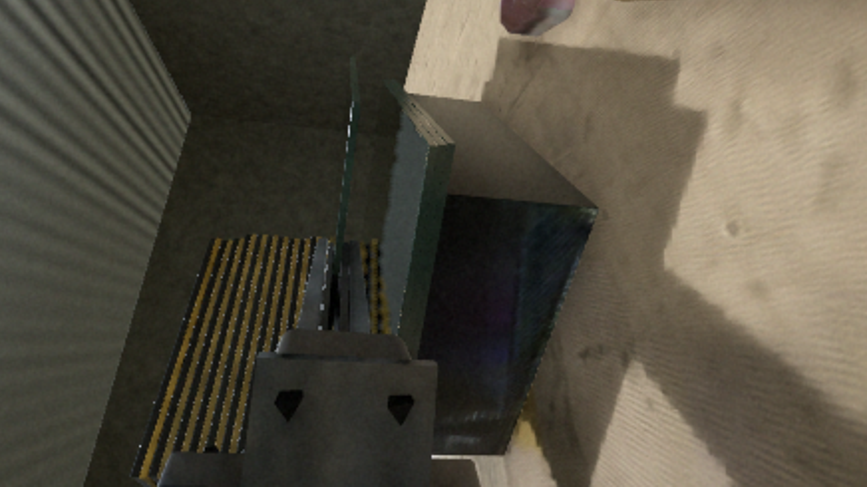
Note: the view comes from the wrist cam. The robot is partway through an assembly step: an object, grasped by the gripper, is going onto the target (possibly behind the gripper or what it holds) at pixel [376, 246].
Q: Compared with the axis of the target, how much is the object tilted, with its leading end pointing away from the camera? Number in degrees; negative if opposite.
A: 0
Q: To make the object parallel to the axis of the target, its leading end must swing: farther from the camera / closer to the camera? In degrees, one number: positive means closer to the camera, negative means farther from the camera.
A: 0
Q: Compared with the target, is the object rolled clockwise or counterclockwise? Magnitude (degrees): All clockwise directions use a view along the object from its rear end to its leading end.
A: clockwise, 1°
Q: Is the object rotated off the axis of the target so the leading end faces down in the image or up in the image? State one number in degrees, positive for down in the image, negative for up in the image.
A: 0
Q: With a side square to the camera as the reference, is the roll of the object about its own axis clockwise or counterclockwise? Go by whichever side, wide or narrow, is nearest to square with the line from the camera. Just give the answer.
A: clockwise
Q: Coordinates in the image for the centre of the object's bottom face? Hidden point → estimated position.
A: (340, 211)
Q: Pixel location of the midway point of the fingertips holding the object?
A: (335, 270)
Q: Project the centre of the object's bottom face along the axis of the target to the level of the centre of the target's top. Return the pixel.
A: (375, 214)
